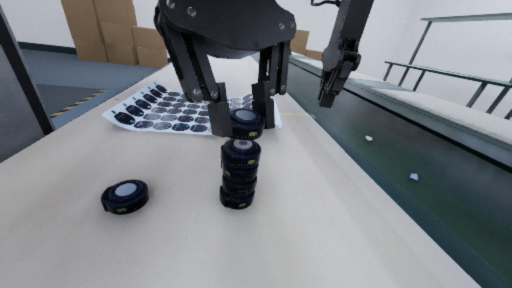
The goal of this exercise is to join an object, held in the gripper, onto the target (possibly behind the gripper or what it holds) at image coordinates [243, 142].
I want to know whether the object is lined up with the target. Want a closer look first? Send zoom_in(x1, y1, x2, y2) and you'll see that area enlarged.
zoom_in(180, 70, 280, 170)
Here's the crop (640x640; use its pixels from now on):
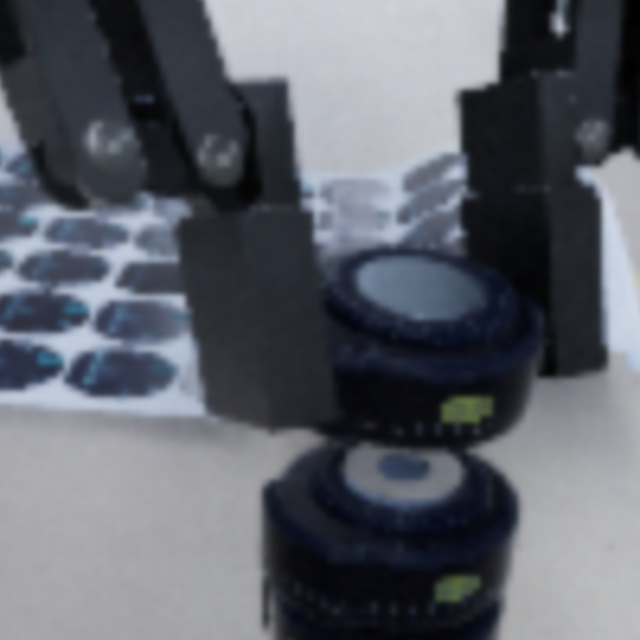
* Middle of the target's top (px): (403, 465)
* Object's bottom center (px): (397, 381)
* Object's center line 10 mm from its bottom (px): (409, 304)
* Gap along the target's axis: 10.7 mm
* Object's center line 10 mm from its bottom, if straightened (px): (405, 300)
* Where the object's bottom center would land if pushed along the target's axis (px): (389, 463)
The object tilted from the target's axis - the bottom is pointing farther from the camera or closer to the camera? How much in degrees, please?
5 deg farther
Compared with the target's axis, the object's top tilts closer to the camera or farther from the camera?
Closer
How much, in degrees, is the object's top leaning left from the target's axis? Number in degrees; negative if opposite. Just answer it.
-2
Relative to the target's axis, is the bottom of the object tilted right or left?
Left
